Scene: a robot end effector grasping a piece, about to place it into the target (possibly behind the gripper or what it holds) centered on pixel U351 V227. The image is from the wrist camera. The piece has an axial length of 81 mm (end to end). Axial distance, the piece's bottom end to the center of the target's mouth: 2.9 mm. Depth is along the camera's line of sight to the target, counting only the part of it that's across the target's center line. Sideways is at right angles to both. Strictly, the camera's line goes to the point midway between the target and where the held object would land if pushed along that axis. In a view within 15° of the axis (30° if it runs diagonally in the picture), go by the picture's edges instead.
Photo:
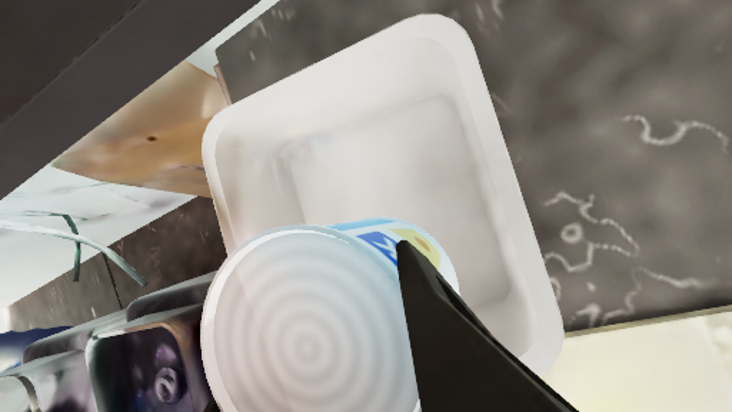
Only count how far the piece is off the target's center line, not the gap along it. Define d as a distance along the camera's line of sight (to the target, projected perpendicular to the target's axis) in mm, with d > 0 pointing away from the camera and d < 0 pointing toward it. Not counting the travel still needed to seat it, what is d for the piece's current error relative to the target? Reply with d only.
-1.3
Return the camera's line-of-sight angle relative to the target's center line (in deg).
23°
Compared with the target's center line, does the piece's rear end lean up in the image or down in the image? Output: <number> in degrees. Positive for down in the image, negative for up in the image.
-1
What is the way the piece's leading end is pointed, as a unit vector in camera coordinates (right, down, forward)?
[0.33, 0.00, 0.94]
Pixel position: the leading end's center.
(382, 291)
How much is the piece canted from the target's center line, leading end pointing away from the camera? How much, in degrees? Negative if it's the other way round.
1
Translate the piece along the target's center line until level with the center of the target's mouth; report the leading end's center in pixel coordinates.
(384, 289)
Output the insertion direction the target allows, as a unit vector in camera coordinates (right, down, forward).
[0.34, -0.03, 0.94]
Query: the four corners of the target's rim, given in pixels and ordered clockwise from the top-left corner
(206, 132), (442, 20), (551, 357), (277, 396)
